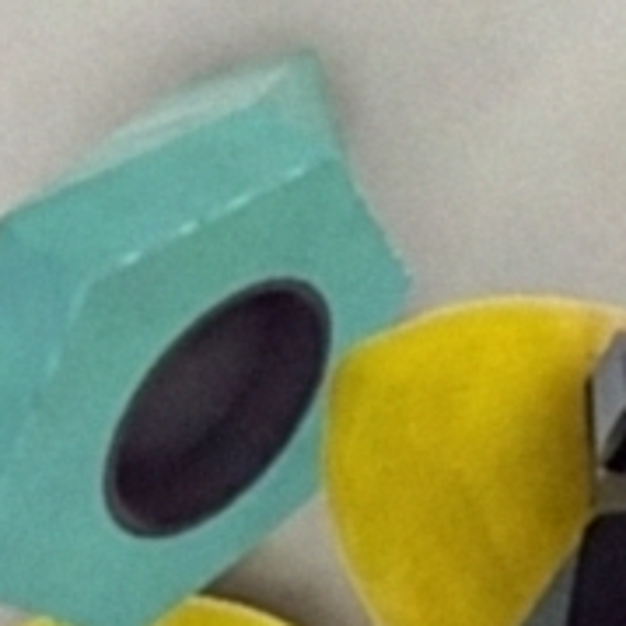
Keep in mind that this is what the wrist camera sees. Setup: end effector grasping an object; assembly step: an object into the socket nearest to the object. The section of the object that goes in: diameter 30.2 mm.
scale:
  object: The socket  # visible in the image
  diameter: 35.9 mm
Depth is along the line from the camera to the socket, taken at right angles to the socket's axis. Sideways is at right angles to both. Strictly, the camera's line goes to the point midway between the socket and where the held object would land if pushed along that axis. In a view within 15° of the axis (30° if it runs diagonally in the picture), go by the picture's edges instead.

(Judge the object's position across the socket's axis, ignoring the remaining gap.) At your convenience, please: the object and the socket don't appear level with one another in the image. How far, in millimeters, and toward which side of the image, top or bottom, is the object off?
Toward the top, 12.7 mm

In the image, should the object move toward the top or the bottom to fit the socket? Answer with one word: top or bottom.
bottom

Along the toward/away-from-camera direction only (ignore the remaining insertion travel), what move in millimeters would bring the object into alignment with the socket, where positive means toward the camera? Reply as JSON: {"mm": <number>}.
{"mm": -8.3}

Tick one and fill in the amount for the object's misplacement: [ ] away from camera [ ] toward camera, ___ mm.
Toward camera, 8.3 mm

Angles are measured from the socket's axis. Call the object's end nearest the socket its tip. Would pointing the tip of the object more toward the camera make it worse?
Yes

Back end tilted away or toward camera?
away
